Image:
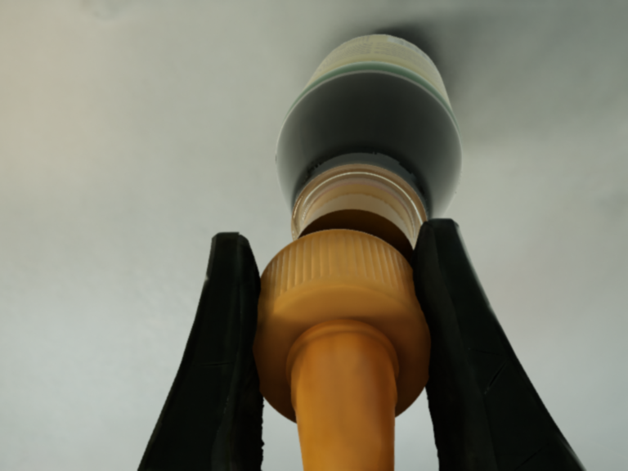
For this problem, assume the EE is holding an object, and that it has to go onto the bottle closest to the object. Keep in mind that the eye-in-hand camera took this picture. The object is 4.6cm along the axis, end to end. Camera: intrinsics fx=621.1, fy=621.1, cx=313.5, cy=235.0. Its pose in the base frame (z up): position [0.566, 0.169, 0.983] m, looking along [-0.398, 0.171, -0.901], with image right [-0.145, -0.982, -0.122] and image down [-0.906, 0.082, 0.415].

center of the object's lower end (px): (337, 302)
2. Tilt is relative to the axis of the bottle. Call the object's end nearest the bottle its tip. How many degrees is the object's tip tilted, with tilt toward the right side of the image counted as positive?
-6.9°
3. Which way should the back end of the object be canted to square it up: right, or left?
It should be canted left.
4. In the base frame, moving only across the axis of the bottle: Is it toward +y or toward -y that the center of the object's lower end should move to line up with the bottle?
-y
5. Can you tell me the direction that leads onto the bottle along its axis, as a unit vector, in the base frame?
[0.00, 0.00, -1.00]
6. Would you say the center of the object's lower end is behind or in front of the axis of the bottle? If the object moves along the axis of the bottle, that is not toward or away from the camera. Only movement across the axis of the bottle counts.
behind
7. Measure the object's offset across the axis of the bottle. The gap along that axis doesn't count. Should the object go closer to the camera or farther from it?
Closer
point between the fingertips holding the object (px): (334, 249)
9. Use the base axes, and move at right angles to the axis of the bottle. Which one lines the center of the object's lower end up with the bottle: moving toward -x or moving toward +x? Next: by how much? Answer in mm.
2.1 mm +x
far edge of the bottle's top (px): (344, 320)
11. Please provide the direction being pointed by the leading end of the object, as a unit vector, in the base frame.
[0.01, 0.12, -0.99]
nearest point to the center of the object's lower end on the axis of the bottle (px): (349, 291)
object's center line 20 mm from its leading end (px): (342, 366)
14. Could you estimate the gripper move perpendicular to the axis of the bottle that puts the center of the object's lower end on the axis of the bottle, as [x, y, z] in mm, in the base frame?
[2.1, -2.5, 0.0]
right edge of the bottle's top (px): (415, 277)
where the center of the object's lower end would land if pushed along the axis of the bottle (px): (341, 277)
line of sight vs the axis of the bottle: 27.7°
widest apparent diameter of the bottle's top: 126 px
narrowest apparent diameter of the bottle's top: 111 px
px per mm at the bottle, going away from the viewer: 4.4
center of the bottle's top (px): (353, 267)
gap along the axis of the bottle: 10.0 mm
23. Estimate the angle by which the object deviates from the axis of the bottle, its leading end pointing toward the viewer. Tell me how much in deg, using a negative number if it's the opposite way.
-1.0
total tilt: 7.0°
